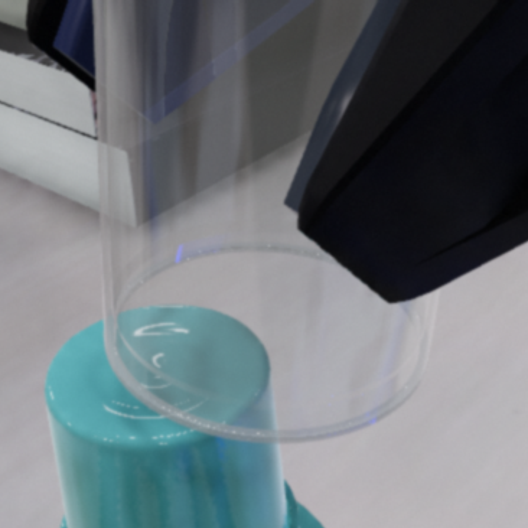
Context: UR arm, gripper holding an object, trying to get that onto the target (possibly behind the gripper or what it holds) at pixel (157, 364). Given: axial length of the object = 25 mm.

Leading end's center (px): (268, 331)
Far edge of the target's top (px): (157, 299)
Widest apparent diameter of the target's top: 230 px
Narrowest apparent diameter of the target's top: 142 px
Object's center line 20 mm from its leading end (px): (291, 12)
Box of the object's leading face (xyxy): [104, 247, 428, 443]
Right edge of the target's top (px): (271, 355)
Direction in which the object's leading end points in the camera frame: [-0.08, 0.79, 0.61]
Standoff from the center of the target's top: 1.8 mm
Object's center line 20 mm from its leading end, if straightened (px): (259, 12)
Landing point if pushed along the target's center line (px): (269, 353)
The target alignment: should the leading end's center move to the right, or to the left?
Left
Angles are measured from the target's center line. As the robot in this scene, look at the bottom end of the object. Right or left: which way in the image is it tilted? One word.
left
